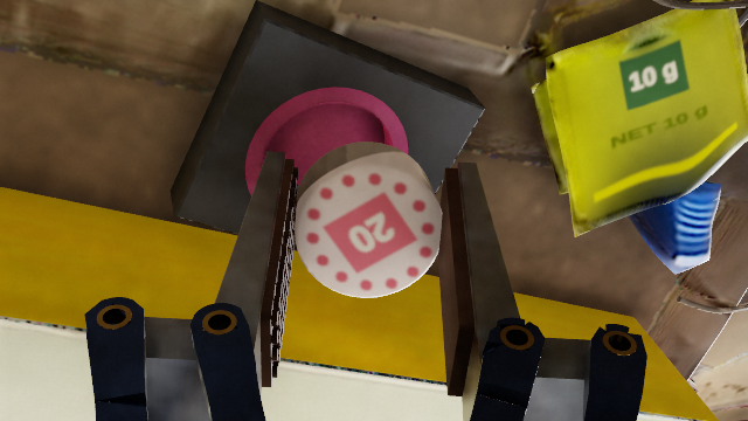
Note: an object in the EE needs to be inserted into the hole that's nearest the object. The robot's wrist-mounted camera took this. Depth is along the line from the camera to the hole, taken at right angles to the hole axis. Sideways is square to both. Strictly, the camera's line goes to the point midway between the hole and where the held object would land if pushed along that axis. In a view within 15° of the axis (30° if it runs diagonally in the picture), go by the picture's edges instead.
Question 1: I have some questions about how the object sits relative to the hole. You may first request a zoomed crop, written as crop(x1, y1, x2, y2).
crop(210, 0, 490, 280)
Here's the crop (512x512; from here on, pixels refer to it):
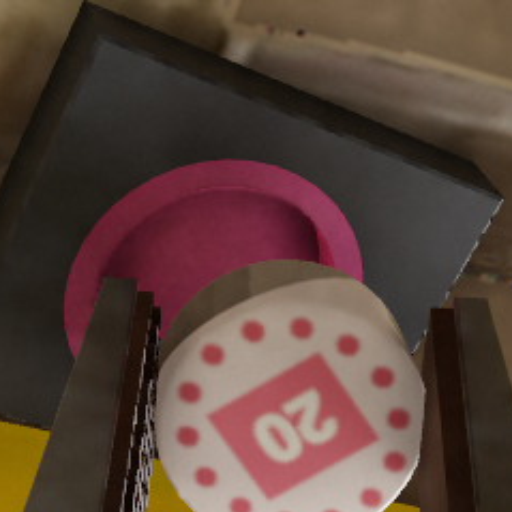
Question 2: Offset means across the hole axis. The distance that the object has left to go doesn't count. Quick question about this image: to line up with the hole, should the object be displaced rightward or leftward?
It should be displaced leftward.
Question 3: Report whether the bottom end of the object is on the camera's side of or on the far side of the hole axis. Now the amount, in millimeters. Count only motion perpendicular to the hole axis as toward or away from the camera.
3.7 mm to the far side
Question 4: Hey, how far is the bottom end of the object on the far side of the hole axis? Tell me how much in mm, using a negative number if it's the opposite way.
+3.7
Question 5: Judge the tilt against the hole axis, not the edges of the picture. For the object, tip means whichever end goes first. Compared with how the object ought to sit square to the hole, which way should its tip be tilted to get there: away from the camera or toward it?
Toward it
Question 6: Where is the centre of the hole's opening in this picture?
(216, 301)
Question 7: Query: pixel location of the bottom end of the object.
(283, 380)
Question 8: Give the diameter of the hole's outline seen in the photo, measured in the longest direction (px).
250
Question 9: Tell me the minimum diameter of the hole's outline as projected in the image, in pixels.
213
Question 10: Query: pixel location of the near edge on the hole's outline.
(167, 200)
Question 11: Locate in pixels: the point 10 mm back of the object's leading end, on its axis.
(289, 410)
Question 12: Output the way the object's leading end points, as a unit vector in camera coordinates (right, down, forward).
[-0.09, -0.38, 0.92]
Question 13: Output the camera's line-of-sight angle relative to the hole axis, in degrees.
31
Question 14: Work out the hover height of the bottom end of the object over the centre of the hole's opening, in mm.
20.2
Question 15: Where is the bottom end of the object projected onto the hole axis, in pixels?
(249, 371)
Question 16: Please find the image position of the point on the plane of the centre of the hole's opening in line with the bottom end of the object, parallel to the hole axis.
(248, 310)
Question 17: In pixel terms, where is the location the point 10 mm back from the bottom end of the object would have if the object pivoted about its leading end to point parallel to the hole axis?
(302, 419)
